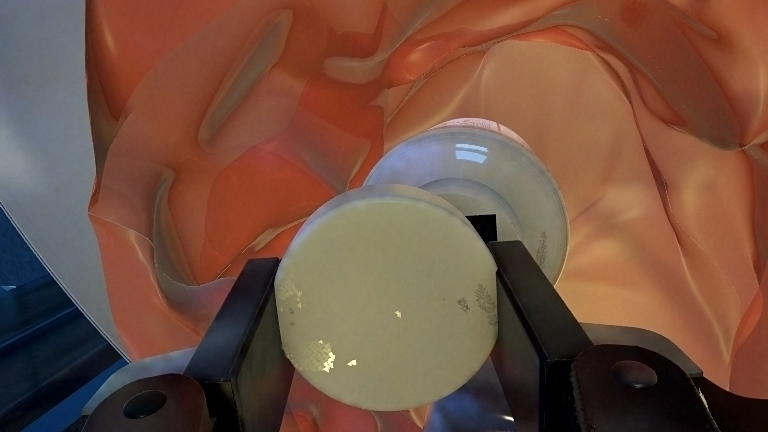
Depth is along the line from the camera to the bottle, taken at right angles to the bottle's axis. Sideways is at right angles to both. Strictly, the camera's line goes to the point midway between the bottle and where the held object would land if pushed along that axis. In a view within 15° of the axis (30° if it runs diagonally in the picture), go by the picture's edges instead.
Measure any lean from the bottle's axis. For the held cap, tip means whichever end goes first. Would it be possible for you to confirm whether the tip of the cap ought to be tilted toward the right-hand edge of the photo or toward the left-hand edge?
It ought to be tilted toward the right-hand edge.
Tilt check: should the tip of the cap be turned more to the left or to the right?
right
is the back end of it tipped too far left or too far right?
right
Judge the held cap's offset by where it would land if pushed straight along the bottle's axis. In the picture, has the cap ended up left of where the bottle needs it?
Yes
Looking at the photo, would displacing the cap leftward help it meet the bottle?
No
